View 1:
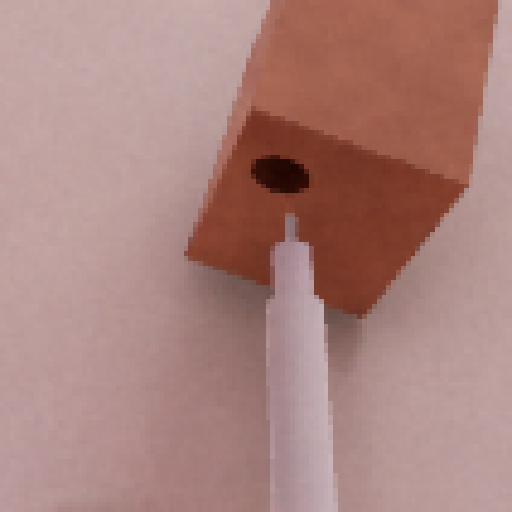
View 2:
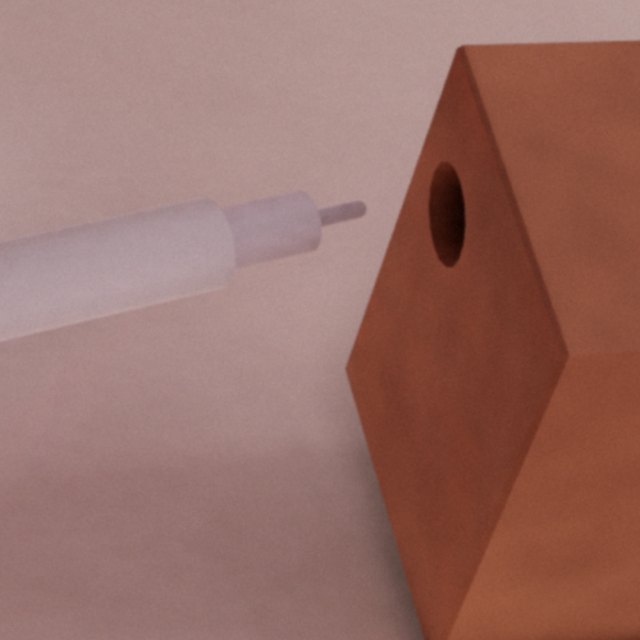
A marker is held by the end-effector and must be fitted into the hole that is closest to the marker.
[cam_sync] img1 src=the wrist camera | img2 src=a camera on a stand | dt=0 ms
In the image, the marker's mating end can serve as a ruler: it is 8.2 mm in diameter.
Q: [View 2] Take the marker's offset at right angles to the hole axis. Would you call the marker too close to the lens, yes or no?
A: Yes
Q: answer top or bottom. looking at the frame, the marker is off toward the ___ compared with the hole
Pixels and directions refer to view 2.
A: top
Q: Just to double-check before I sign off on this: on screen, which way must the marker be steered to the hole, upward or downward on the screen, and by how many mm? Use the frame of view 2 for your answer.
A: Downward, 1 mm
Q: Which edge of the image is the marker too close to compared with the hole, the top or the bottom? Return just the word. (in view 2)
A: top
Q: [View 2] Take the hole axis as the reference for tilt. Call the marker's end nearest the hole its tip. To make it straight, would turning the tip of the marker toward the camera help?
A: Yes
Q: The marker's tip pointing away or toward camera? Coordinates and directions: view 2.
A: away
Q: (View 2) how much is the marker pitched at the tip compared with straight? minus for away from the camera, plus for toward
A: -12°
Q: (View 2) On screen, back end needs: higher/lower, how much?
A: Higher, 9°
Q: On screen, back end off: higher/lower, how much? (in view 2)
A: Lower, 9°
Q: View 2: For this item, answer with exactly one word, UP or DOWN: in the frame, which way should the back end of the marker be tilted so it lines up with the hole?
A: UP
